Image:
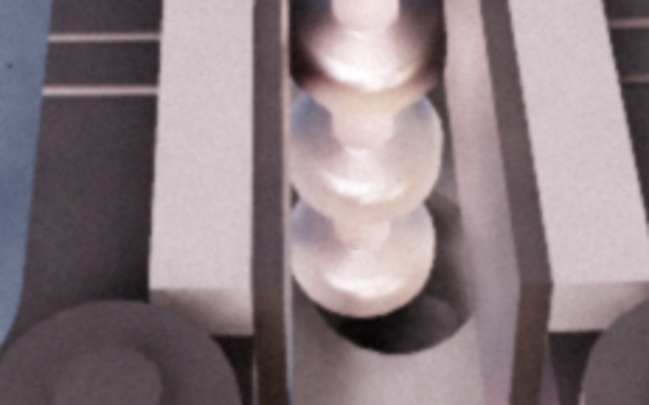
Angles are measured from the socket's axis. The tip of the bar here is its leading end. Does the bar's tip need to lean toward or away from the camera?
It needs to lean away from the camera.
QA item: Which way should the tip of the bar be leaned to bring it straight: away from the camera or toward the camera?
The tip should be leaned 8° away from the camera.
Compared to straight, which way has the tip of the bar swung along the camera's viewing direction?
Toward the camera
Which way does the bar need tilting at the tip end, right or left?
Right
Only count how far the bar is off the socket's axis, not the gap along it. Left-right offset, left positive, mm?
3 mm
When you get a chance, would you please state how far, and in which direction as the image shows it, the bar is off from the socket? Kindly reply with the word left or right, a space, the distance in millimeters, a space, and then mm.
left 3 mm
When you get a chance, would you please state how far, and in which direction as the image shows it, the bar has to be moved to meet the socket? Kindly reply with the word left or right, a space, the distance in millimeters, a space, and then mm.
right 3 mm
